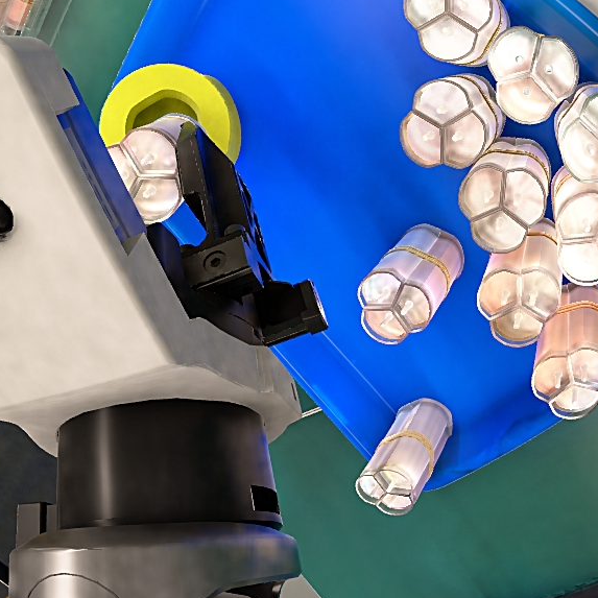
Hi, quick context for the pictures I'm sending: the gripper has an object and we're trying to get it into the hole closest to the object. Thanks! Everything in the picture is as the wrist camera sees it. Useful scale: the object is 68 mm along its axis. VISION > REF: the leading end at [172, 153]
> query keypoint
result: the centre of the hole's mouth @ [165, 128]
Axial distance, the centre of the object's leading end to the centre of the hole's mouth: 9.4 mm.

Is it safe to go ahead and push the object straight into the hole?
No. Swing the object's tail end 10° right and 7° toward the top of the picture, pivoting on its leading end. Move the object 3.9 mm left and 12.2 mm toward the top of the picture. Then slide it straight in.
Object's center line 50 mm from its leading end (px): [147, 170]
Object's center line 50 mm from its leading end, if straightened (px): [171, 153]
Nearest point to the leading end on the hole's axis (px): [164, 127]
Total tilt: 12°
